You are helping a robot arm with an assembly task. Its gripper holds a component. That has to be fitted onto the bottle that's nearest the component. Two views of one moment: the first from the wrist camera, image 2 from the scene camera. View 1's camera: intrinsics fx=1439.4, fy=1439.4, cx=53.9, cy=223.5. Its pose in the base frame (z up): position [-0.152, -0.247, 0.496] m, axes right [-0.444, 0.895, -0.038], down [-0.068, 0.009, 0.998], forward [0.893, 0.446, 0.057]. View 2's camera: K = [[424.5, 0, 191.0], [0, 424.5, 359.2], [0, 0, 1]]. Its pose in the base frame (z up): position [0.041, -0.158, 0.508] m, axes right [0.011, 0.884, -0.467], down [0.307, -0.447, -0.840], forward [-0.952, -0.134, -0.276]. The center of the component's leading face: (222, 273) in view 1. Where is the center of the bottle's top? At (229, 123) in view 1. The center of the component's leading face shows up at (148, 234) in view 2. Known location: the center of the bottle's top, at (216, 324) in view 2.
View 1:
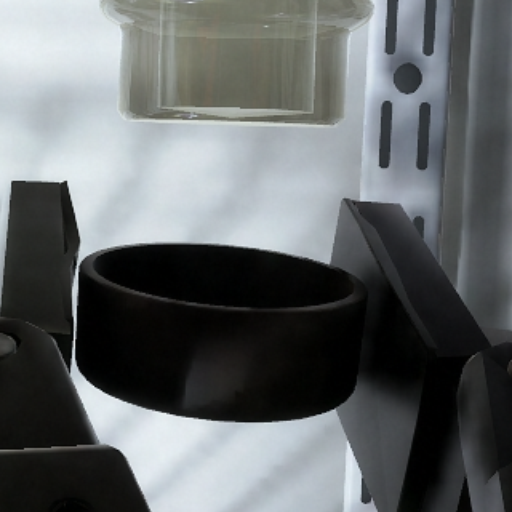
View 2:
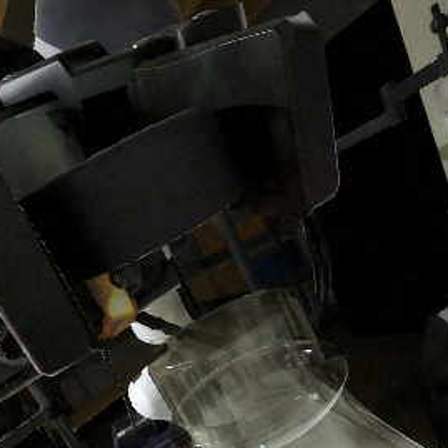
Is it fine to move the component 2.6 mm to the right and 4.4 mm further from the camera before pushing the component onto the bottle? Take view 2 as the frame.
No. That move goes the wrong way. Tilt the component's tail end 8 degrees further from the camera, pivoting on its leading end. Shift the component 2.6 mm to the right and 4.4 mm nearer to the camera. Then push it straight on.
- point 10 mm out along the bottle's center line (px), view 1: (225, 216)
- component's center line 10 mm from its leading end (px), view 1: (214, 364)
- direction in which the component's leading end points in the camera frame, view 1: [0.06, -0.98, -0.20]
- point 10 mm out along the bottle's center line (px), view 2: (184, 263)
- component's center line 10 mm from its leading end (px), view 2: (115, 167)
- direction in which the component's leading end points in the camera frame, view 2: [0.42, 0.81, 0.42]
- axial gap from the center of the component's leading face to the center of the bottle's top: 15.8 mm
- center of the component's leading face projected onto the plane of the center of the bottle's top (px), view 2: (198, 327)
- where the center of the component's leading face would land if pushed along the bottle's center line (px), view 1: (229, 123)
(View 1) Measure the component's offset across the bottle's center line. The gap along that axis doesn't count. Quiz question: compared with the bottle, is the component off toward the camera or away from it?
Toward it
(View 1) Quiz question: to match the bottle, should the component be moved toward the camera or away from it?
Away from it
